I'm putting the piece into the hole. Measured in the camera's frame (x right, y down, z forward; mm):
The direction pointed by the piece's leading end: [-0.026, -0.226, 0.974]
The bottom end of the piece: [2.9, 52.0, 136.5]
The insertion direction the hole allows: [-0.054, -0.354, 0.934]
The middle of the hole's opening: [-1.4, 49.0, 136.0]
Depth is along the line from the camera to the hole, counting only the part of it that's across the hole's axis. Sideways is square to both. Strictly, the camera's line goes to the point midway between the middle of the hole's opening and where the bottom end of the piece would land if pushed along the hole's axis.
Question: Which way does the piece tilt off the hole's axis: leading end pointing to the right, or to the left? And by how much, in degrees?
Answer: Right, 1°

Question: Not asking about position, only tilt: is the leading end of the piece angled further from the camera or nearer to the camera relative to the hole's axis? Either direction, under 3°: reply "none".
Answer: Further

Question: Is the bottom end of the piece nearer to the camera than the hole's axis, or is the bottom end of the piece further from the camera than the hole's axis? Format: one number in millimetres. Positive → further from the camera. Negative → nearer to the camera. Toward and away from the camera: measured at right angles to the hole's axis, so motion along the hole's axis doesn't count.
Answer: 3.2

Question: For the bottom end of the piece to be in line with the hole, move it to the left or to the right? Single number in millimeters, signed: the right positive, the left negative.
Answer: -4.1
